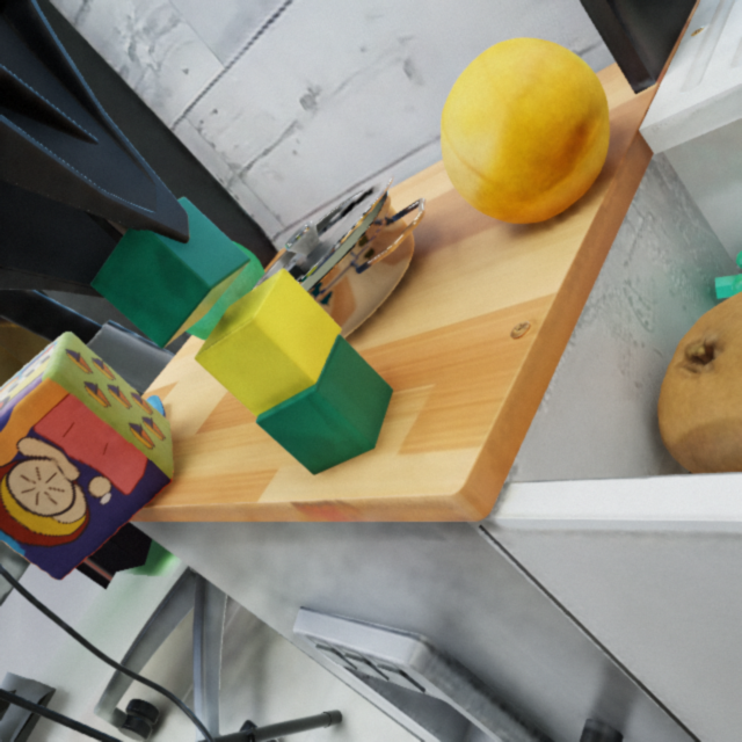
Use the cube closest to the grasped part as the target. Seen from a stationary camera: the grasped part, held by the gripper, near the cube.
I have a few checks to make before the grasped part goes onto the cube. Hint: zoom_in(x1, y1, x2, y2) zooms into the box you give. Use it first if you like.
zoom_in(130, 160, 370, 400)
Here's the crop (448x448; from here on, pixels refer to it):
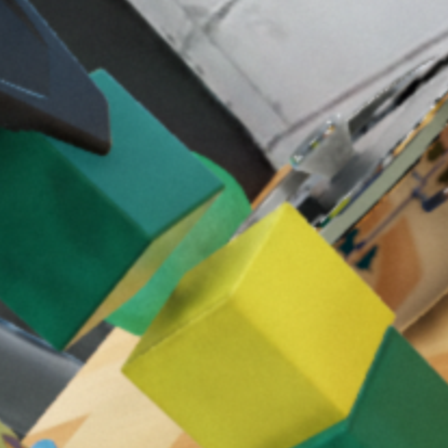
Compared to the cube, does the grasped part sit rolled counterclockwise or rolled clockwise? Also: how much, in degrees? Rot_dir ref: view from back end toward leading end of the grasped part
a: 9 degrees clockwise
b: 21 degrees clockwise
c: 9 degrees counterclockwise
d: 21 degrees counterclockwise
c
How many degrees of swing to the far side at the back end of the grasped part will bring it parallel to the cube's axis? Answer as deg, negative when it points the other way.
-15
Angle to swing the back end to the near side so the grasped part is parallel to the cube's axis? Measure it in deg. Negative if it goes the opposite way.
15
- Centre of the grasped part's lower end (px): (145, 268)
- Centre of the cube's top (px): (202, 283)
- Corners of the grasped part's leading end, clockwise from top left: (152, 241), (228, 185), (140, 290), (59, 355)
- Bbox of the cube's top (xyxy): [116, 197, 287, 372]
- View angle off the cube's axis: 79 degrees
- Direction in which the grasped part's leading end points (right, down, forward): [0.72, 0.68, 0.12]
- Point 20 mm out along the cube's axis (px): (116, 200)
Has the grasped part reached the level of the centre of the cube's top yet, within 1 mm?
No
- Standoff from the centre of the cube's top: 8.8 mm
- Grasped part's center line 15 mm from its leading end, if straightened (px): (79, 204)
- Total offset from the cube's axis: 4.9 mm
